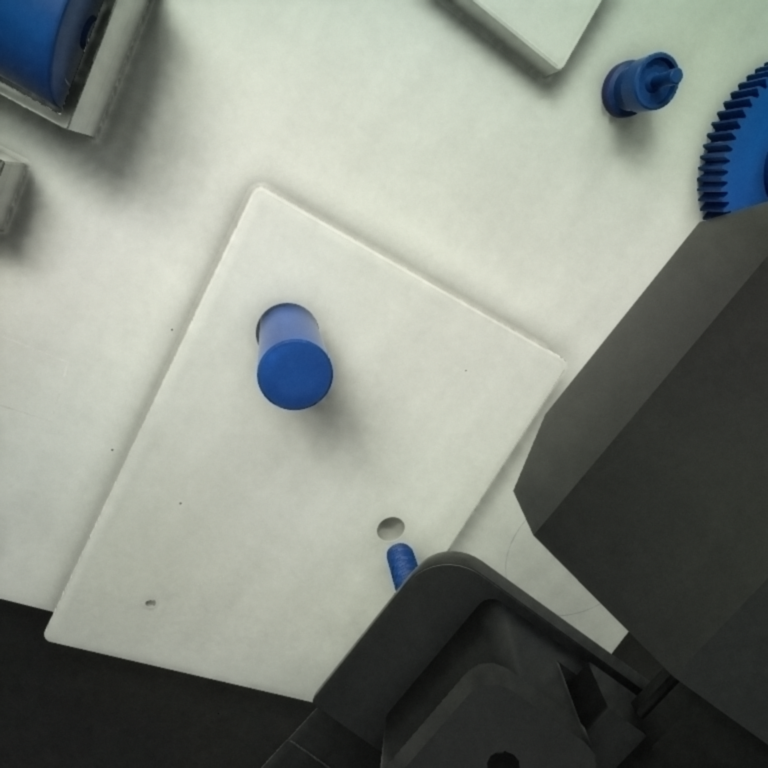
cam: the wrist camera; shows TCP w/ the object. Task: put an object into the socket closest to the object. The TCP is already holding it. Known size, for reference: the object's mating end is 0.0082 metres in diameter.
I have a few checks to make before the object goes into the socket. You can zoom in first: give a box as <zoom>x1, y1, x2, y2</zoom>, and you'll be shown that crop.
<zoom>360, 500, 460, 600</zoom>
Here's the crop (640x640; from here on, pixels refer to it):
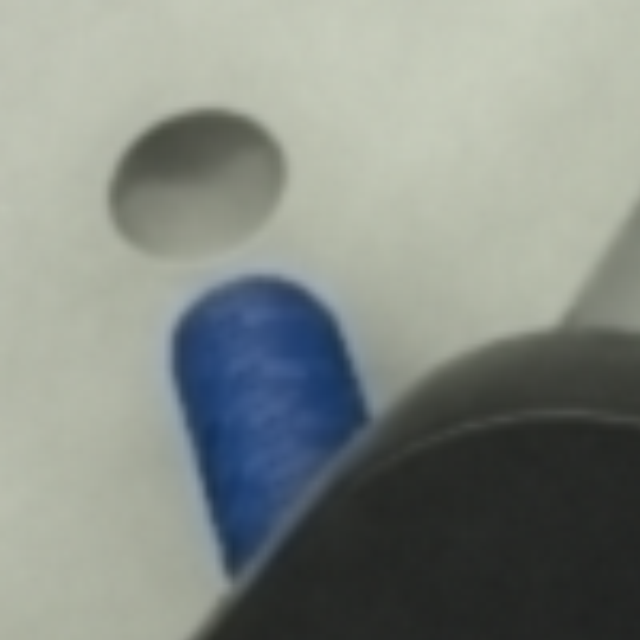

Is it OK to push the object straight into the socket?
Yes. It's lined up and straight, so guide it straight in.

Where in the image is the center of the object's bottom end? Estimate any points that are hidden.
[253, 345]

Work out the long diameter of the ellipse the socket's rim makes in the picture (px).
177 px

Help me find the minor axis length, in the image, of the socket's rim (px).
144 px

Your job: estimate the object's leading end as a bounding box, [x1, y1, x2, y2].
[169, 272, 337, 417]

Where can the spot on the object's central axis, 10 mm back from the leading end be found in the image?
[299, 482]

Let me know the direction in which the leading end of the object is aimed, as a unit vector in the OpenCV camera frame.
[-0.18, -0.32, 0.93]

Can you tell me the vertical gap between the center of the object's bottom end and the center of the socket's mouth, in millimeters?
12.0 mm

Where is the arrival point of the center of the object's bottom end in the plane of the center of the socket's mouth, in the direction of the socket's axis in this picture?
[200, 197]
